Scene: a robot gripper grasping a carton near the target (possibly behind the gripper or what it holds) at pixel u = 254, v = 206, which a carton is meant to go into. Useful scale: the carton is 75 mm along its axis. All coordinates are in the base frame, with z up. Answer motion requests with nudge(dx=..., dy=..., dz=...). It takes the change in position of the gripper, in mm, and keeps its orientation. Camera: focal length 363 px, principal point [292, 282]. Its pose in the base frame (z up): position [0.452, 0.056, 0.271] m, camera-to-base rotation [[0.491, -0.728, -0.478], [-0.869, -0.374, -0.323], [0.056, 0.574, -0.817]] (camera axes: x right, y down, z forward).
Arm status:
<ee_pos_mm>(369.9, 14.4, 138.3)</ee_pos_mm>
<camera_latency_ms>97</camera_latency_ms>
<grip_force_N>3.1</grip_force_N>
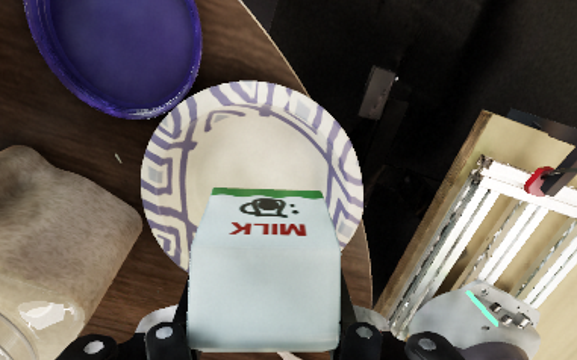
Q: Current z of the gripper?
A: 138.3 mm
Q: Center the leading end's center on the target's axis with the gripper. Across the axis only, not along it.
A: nudge(dx=-18.3, dy=0.5, dz=0.0)
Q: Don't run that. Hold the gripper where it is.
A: nudge(dx=0.0, dy=0.0, dz=0.0)
